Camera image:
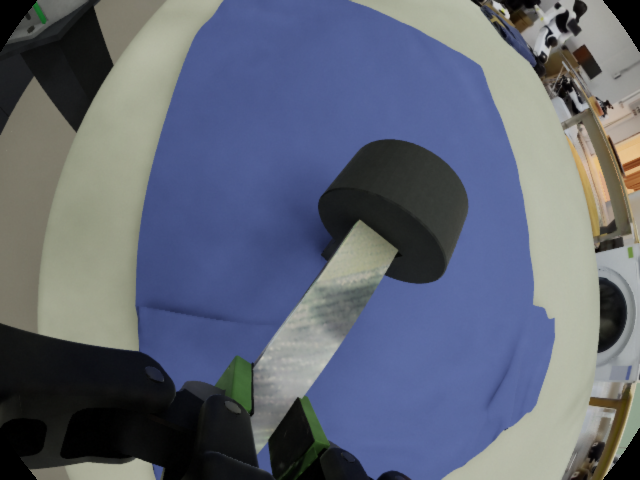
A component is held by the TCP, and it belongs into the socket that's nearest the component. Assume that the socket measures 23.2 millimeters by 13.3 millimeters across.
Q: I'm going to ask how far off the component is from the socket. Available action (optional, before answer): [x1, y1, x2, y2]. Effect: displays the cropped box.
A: [250, 180, 470, 400]
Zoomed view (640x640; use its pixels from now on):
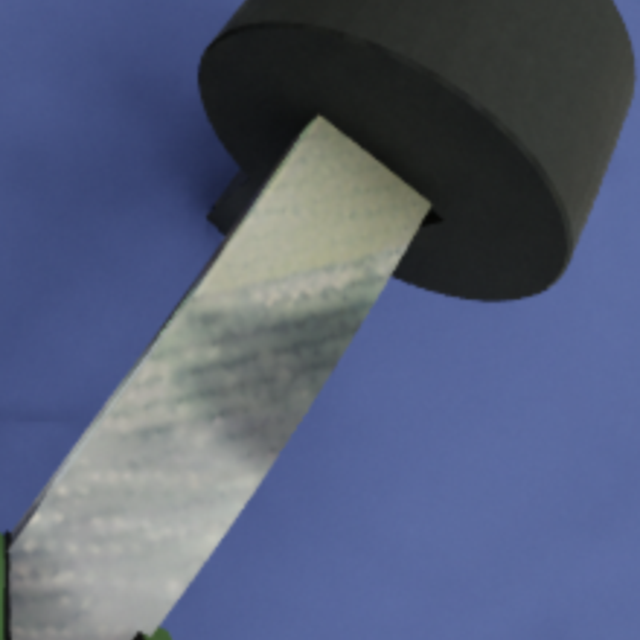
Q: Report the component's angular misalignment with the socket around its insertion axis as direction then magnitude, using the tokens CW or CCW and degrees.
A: CCW 6
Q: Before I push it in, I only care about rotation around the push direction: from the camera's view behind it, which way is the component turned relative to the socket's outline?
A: Counterclockwise
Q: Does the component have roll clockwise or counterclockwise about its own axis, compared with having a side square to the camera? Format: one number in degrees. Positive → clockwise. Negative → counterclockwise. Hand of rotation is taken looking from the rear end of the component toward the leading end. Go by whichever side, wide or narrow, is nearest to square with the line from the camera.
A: 12
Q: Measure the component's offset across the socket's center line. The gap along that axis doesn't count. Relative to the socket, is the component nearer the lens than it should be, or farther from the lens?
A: Nearer
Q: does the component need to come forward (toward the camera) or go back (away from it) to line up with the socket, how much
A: back, 2.9 mm
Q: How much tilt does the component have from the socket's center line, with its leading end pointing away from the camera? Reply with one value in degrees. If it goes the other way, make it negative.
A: -1
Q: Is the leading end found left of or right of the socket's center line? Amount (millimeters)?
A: left, 2.5 mm
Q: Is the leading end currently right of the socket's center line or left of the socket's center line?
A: left
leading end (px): [360, 170]
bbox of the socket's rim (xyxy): [300, 127, 445, 232]
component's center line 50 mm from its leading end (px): [178, 444]
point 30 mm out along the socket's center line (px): [273, 339]
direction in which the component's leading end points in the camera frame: [0.56, -0.76, 0.32]
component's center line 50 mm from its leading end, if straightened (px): [180, 445]
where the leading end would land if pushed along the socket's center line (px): [362, 168]
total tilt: 1°
